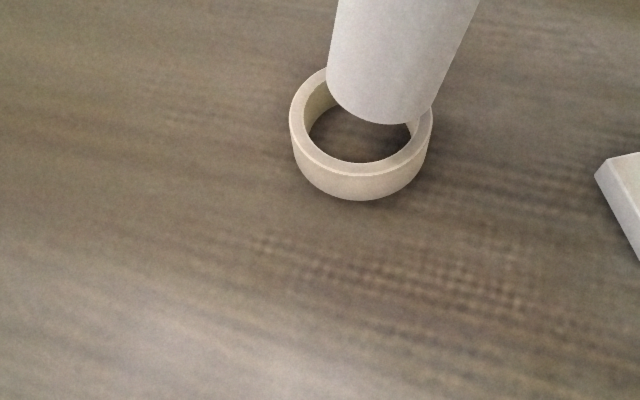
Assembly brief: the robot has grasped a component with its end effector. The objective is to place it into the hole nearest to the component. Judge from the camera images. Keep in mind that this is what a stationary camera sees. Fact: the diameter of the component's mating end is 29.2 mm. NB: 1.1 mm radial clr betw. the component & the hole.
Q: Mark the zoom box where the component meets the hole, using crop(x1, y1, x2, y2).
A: crop(200, 0, 500, 300)
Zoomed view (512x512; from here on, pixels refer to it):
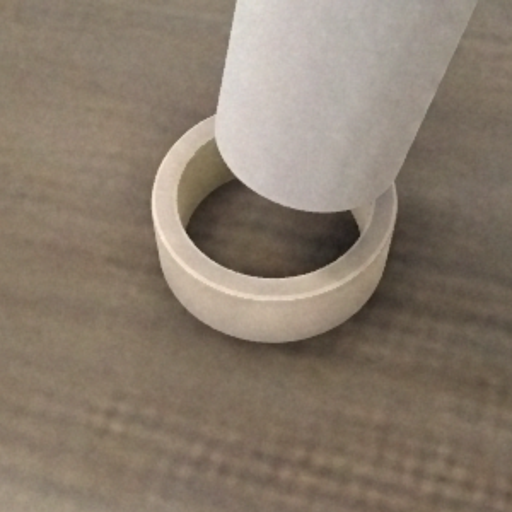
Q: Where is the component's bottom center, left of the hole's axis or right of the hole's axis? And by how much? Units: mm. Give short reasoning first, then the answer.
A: Bottom at (308, 137), hole at (273, 192)
Gap along the axis ≈ 13.5 mm
Pushed straight in, it lands at (304, 191)
Its miss has a component of 30.4 px right
Scale that way ≈ 6.03 px/mm
Offset = 30.4 / 6.03 = 5.0 mm
Answer: 5.0 mm right
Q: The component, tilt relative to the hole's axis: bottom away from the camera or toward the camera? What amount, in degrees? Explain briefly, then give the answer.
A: If it were straight, the component would be seen about 40° from end-on
It's seen about 45° from end-on
Its upper end leans 45 - 40 = 5° away from the camera, so its bottom points toward the camera
Answer: 5° toward
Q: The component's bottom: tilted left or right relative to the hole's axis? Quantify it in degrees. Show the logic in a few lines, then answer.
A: Bottom at (308, 137)
20 mm back along its center line: (341, 33)
If it were straight, that would be at (317, 38)
The difference has a component of 24.6 px right
At about 7.55 px/mm, that's 24.6 / 7.55 = 3.3 mm
Its upper end leans asin(3.3 / 20) = 9° that way, so its bottom points left
Answer: 9° left
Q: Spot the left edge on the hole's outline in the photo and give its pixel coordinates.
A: (175, 188)
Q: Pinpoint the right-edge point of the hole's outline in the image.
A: (373, 197)
